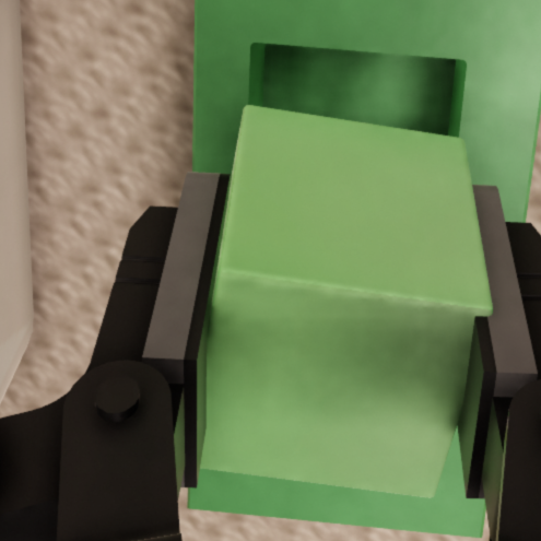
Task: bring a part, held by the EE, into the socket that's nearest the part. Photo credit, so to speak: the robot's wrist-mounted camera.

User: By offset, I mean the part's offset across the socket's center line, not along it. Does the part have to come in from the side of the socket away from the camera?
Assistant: Yes
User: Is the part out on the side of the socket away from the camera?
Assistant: Yes
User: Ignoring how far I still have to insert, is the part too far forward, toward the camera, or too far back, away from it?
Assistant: It's too far back.
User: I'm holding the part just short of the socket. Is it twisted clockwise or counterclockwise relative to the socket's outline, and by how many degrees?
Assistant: Clockwise, 7 degrees.
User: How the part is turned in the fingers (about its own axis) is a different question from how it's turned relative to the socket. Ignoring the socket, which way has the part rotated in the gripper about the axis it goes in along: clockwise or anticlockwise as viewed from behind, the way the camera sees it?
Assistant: clockwise
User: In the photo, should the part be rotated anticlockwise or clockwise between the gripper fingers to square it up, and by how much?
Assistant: It should be rotated 7° anticlockwise between the fingers.
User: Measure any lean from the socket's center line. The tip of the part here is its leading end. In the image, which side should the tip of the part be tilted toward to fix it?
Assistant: Right
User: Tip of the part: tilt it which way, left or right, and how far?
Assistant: 4° to the right
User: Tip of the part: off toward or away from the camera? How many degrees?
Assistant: Toward, 3°
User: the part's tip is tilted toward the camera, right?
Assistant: yes
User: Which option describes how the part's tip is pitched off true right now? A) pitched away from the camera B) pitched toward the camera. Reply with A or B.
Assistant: B
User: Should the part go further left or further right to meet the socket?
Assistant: right
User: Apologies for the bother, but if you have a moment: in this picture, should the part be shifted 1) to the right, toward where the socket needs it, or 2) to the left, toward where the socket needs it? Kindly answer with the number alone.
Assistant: 1
